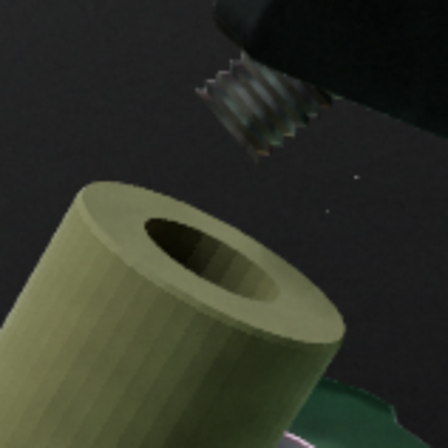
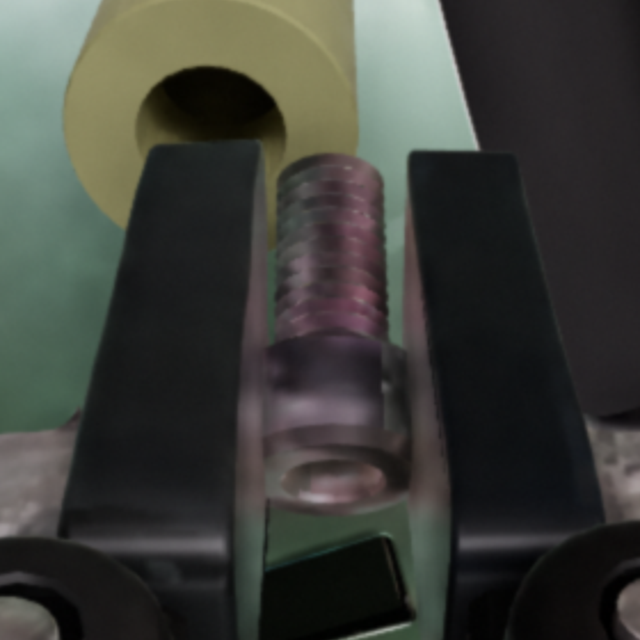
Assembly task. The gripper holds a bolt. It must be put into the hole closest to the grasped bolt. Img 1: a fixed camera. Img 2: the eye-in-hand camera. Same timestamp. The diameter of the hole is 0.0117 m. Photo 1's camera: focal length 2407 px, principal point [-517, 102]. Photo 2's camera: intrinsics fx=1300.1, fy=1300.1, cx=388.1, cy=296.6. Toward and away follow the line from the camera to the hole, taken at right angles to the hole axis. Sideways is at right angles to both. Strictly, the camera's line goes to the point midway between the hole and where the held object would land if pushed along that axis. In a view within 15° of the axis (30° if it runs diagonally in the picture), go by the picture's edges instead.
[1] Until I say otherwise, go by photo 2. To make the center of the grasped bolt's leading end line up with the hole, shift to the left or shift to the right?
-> left
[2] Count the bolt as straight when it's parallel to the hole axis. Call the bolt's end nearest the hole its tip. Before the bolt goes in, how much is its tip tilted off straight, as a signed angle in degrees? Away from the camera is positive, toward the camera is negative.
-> -25°
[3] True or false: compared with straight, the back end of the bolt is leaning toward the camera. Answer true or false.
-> false
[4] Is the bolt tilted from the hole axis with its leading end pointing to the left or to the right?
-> left
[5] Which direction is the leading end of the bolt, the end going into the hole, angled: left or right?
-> left
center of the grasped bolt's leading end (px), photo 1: [226, 126]
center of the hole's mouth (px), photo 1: [212, 259]
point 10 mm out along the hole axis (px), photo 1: [276, 153]
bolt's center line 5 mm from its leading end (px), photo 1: [276, 88]
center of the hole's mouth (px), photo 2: [211, 136]
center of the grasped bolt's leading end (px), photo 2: [330, 186]
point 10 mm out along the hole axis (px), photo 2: [200, 197]
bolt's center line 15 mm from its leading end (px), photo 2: [332, 365]
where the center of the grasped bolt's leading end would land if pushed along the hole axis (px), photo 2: [330, 138]
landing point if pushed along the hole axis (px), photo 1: [178, 208]
